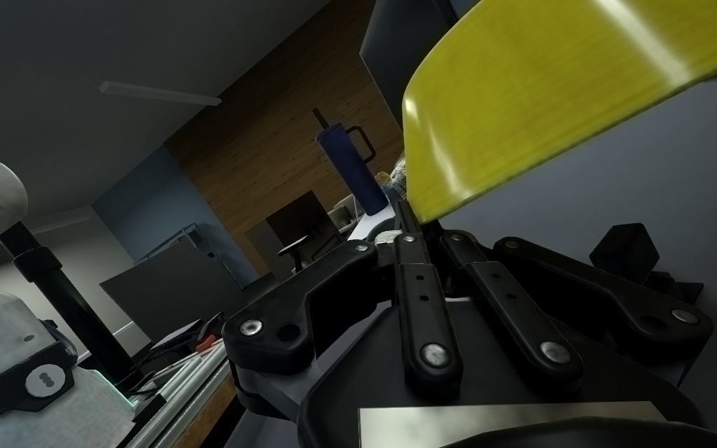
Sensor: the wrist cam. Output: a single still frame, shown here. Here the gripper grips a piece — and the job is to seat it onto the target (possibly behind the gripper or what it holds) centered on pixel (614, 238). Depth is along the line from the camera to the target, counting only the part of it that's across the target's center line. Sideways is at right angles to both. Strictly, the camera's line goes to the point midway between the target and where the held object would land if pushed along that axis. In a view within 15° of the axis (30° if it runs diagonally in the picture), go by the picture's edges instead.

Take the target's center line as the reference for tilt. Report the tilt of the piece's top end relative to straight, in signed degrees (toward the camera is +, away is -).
-15°

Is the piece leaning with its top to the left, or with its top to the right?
Top to the left

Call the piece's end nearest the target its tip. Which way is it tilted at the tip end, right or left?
right

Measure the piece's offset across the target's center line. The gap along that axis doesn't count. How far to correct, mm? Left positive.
1.6 mm

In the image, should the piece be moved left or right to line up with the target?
Left

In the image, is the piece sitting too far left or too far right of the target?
Right

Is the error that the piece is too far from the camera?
Yes

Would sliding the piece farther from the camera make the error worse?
Yes
